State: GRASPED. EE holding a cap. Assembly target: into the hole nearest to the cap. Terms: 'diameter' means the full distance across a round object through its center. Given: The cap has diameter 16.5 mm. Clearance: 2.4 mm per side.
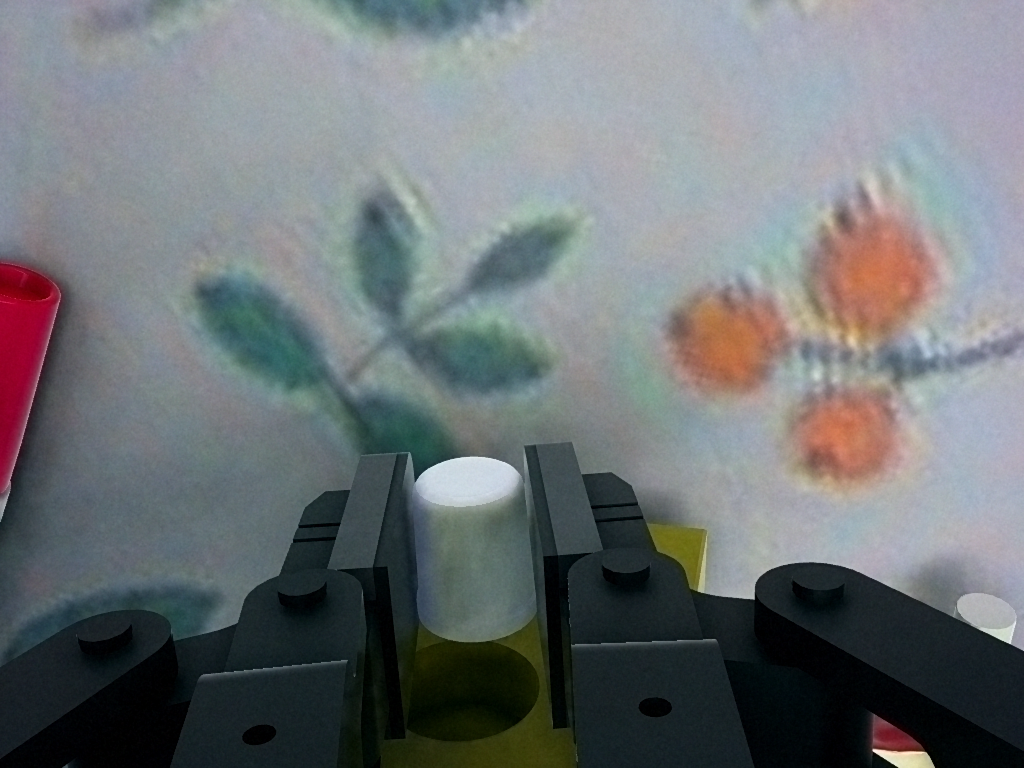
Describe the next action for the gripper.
Move the cap 2.8 mm to the left and 3.2 mm toward the viewer. Then slide it straight in.
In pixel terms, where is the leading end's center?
x=478, y=606
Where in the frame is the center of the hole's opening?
x=462, y=687
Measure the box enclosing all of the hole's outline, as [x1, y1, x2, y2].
[384, 639, 539, 741]
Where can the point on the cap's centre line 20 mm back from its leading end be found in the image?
x=467, y=477
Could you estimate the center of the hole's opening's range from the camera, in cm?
15.7 cm
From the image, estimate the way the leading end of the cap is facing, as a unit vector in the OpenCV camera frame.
[0.06, 0.92, 0.39]
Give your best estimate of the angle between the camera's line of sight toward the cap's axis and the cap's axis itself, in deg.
56°
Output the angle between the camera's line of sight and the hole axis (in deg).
51°
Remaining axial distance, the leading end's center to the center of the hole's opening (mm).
10.9 mm
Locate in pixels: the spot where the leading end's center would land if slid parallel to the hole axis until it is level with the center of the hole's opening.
x=481, y=670
